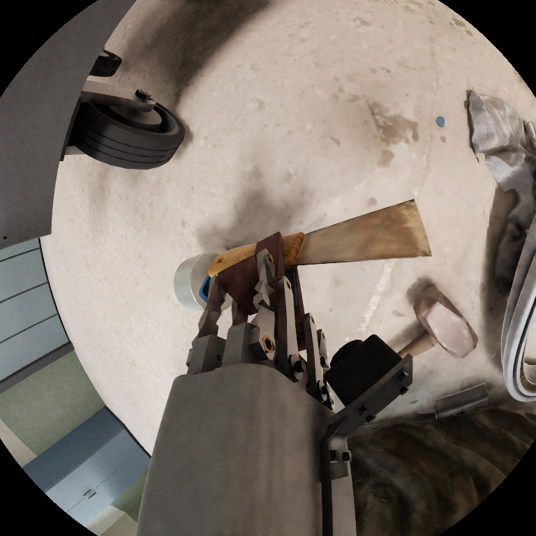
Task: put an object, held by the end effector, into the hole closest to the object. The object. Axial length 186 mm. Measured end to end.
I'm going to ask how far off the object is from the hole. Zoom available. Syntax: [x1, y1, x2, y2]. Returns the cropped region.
[190, 180, 350, 340]
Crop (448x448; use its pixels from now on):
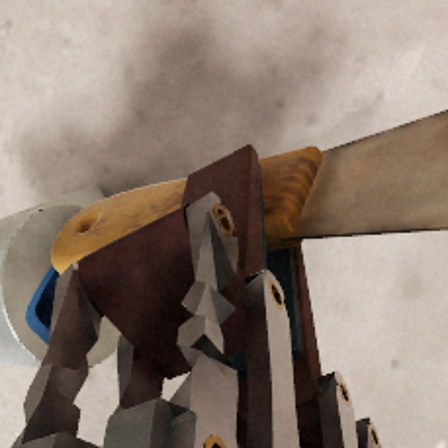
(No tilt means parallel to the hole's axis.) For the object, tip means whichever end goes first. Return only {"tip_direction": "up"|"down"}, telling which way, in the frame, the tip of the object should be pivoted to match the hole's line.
{"tip_direction": "up"}
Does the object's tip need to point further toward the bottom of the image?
No
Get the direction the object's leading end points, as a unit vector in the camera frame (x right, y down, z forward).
[-0.78, 0.15, 0.61]
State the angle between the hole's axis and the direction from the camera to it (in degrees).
36
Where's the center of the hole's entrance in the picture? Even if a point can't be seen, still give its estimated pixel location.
[74, 286]
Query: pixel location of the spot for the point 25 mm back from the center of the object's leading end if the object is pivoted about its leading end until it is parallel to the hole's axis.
[115, 239]
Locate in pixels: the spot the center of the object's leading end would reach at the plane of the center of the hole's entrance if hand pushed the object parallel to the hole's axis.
[61, 249]
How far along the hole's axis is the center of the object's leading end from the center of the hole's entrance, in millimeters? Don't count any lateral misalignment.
6.9 mm
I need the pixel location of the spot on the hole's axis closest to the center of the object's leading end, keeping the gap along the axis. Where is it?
[85, 285]
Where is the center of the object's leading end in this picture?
[72, 247]
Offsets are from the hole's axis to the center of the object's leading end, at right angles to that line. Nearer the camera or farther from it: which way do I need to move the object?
Farther from it.
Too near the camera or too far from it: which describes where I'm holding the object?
Too near the camera.
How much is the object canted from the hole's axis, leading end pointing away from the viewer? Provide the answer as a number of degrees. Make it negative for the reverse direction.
-3
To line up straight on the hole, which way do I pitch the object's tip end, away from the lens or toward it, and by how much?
Away from the lens, 3°
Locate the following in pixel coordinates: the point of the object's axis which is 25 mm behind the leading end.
[117, 236]
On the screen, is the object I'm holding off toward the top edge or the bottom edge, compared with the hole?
top
